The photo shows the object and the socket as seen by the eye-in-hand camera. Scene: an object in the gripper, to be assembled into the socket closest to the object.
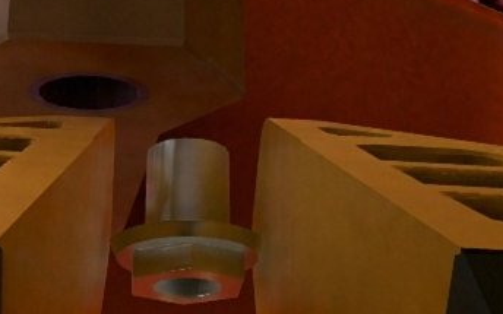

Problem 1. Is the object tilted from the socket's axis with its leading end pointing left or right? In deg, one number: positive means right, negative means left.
1

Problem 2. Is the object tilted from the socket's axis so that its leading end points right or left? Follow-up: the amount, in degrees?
right, 1°

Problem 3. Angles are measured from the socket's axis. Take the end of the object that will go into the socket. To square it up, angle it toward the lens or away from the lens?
Toward the lens
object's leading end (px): (188, 154)
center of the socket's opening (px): (88, 93)
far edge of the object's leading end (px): (186, 169)
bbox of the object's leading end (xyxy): [147, 138, 228, 168]
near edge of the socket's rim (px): (87, 75)
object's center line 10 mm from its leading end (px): (187, 256)
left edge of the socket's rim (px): (37, 92)
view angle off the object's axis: 68°
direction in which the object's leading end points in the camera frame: [0.00, -0.84, 0.55]
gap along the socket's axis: 6 mm
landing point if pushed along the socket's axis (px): (187, 94)
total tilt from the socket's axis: 5°
